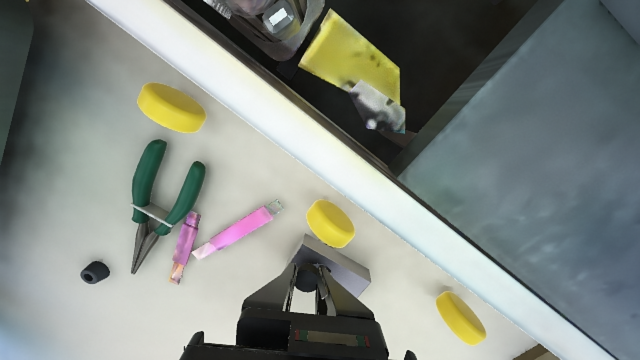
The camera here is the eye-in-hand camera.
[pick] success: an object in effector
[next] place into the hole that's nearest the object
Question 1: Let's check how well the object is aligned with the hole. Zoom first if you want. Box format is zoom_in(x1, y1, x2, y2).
zoom_in(270, 220, 370, 320)
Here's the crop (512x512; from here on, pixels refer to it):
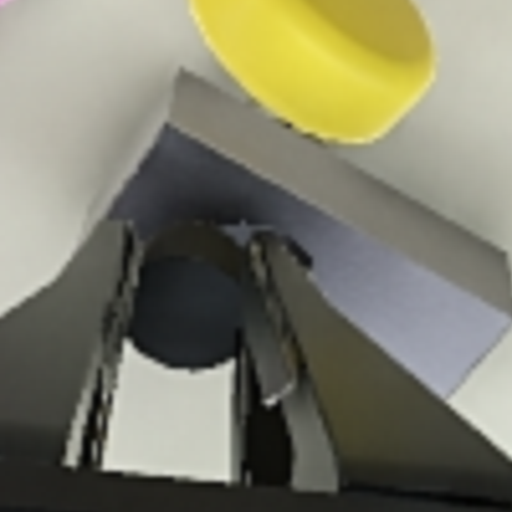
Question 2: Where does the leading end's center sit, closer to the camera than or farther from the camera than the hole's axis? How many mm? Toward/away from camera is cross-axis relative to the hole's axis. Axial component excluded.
3 mm closer
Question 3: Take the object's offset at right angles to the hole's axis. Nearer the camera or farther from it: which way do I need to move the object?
Farther from it.
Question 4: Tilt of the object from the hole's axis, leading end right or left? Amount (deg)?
0.8° right
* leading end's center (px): (195, 263)
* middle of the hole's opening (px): (251, 275)
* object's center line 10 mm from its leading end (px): (186, 306)
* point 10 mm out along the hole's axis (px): (245, 319)
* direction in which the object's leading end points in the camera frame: [0.10, -0.30, 0.95]
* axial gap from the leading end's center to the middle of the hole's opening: 3 mm
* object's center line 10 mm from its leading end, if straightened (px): (187, 307)
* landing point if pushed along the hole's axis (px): (198, 252)
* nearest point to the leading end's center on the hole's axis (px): (249, 287)
